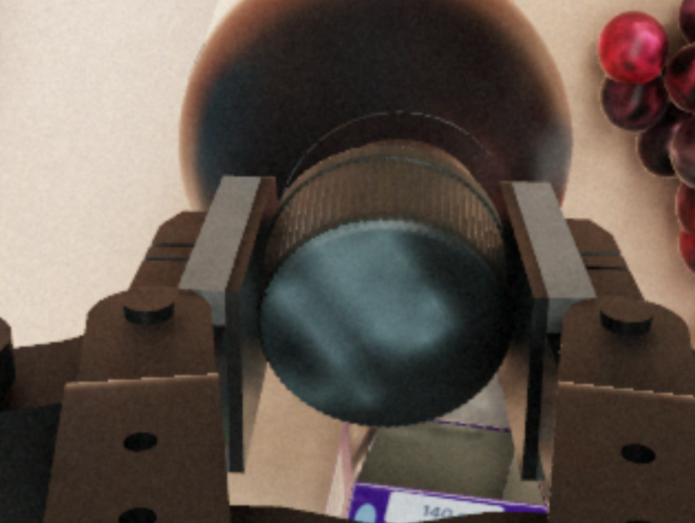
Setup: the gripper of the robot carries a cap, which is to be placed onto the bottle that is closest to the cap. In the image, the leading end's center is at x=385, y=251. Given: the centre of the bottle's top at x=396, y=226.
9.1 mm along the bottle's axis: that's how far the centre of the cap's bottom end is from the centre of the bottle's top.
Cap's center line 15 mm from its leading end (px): x=384, y=318
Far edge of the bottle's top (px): x=420, y=330
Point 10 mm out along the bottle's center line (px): x=403, y=254
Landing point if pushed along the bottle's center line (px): x=379, y=226
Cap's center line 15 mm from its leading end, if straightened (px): x=395, y=300
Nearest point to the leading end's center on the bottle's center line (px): x=402, y=251
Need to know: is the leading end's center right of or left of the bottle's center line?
Left
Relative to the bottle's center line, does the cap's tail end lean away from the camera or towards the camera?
Away
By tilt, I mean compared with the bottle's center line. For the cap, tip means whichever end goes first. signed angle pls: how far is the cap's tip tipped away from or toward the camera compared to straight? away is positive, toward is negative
-7.7°
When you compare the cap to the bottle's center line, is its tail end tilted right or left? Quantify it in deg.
Left, 6.7 degrees
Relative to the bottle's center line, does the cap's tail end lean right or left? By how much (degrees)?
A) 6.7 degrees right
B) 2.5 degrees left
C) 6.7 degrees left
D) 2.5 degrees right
C
